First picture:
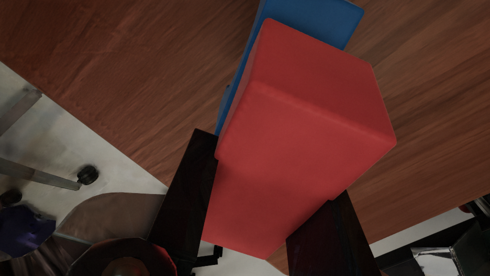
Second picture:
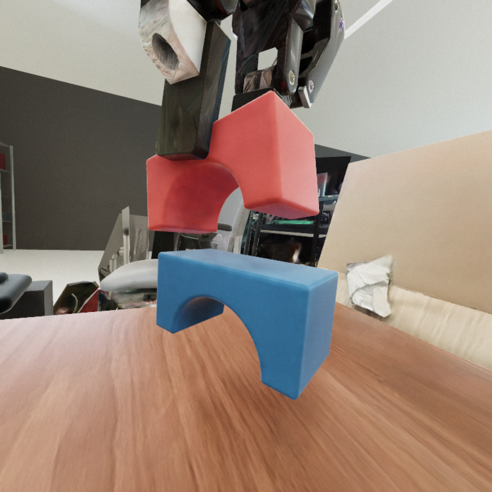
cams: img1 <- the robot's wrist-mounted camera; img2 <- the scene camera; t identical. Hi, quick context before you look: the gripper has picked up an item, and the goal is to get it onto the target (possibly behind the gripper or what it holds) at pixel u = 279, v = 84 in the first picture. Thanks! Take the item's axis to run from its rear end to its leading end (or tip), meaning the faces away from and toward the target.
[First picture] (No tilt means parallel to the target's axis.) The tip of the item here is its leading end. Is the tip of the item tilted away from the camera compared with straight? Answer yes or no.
no

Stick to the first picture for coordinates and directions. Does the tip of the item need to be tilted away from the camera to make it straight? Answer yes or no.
yes

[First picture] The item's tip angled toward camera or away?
toward

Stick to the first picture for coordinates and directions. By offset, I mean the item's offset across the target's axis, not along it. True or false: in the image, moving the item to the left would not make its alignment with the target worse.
False

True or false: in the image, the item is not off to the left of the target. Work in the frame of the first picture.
False

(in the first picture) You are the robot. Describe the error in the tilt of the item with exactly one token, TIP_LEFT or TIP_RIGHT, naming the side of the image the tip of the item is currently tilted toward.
TIP_RIGHT

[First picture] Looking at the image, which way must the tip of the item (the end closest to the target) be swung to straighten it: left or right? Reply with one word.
left

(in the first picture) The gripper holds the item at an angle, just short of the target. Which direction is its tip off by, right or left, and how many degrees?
Right, 9 degrees

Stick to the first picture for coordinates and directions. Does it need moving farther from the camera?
No.

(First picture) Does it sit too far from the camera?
Yes.
